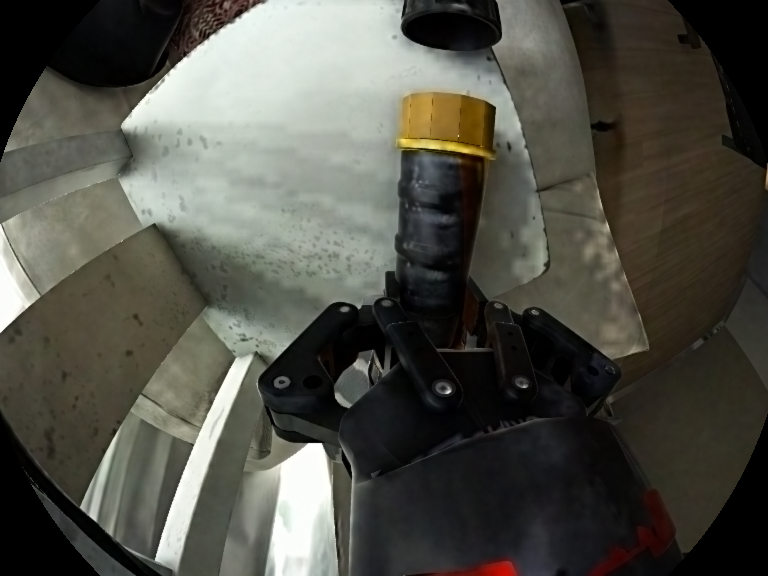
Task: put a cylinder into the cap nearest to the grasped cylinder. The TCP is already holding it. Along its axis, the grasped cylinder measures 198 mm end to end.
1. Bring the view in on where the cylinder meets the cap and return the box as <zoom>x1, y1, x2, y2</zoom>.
<zoom>190, 0, 640, 450</zoom>
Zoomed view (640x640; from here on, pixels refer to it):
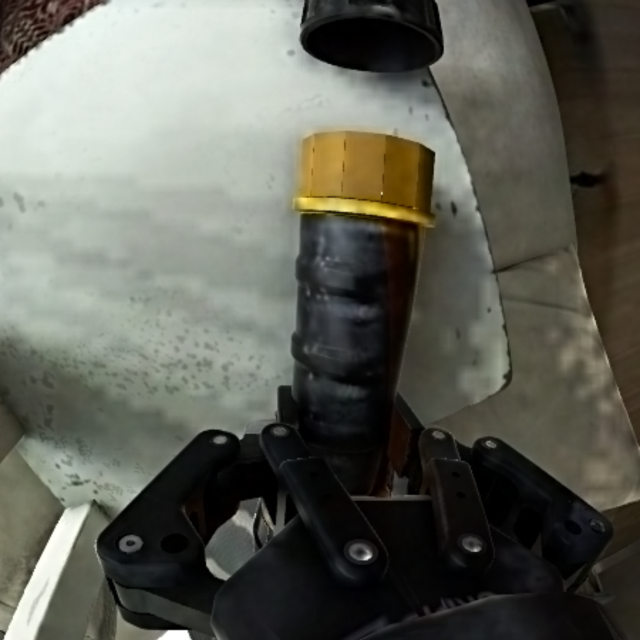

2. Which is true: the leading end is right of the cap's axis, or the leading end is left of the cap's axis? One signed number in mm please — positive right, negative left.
0

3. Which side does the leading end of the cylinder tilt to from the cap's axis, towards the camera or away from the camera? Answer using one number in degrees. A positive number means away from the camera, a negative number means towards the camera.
-0.8

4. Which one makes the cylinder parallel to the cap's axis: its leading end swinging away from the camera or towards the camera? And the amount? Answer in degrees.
0.8° away

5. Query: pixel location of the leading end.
[369, 146]

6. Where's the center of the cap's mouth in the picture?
[371, 47]

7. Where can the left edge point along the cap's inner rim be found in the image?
[306, 45]

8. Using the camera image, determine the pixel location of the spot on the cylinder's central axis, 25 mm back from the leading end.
[364, 214]

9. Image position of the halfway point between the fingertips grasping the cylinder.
[335, 406]

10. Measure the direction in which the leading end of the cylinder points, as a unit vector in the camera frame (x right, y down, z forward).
[0.05, -0.89, -0.46]

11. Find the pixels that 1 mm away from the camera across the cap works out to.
1.1

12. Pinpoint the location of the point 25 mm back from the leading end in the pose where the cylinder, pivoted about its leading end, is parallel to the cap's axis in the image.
[365, 214]

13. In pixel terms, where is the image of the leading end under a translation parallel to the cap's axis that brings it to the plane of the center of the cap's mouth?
[372, 44]
